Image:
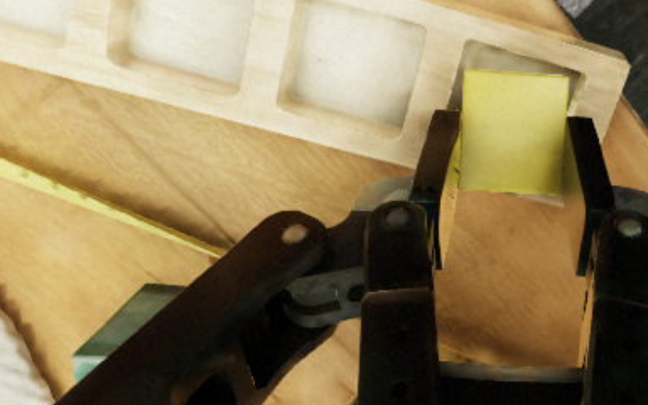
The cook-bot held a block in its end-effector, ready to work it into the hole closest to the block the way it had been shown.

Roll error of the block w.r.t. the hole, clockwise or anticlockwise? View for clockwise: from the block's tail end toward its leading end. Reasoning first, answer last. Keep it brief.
Across its leading end, its midline runs from (463, 123) to (559, 129)
Matched to the hole, that would run from (465, 113) to (557, 140)
So it's rolled about 13° anticlockwise
Answer: anticlockwise
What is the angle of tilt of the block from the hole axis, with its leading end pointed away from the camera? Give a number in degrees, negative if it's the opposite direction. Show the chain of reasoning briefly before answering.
If it were straight, the block would be seen about 19° from end-on
It's seen about 5° from end-on
Its tail end leans 19 - 5 = 14° nearer to the camera, so its leading end points further from the camera
Answer: 14
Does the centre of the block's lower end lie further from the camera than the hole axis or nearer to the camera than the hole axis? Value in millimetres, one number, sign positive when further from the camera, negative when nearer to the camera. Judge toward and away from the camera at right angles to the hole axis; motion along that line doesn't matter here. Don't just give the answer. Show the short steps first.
Leading end at (511, 126), hole at (509, 113)
Gap along the axis ≈ 13.2 mm
Pushed straight in, it lands at (511, 112)
Its miss has a component of 0.6 px nearer to the camera
Scale that way ≈ 3.03 px/mm
Offset = 0.6 / 3.03 = 0.2 mm
Answer: -0.2
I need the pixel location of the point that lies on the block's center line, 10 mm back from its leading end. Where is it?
(512, 129)
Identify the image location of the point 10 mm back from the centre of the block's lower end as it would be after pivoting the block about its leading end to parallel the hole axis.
(511, 138)
